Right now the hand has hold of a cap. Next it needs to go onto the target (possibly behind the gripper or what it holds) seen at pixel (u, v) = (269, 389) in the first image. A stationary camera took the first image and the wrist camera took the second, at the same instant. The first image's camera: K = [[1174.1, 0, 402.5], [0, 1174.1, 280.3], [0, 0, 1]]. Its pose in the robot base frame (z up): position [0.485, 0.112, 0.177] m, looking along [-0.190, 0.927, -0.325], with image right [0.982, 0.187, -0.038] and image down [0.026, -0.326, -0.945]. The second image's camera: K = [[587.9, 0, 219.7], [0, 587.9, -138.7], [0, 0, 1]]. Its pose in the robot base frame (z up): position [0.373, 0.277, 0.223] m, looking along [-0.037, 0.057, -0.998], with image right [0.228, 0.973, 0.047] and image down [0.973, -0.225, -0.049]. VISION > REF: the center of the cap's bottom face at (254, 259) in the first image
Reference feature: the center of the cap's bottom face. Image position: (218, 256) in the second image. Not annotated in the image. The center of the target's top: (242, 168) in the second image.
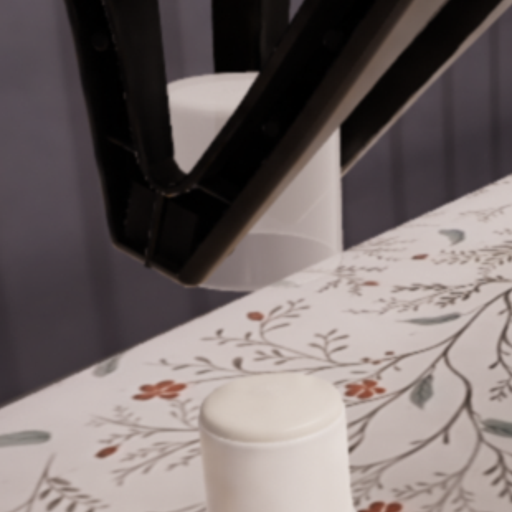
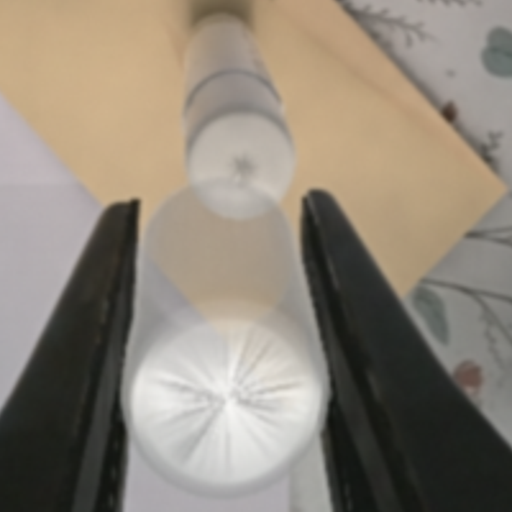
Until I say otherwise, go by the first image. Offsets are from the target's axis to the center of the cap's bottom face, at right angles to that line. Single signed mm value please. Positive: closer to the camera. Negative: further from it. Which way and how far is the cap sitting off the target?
6.5
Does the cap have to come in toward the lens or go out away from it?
out
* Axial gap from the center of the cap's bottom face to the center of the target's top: 23.8 mm
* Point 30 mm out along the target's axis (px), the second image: (259, 261)
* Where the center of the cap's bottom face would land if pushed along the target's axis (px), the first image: (266, 407)
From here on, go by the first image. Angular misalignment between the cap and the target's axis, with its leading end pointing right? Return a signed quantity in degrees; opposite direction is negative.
-3
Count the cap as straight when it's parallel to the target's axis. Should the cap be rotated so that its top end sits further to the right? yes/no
no
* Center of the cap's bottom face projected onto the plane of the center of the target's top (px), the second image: (213, 183)
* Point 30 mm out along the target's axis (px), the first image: (254, 207)
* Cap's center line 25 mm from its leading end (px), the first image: (248, 90)
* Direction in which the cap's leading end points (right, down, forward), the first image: [-0.01, 0.94, 0.35]
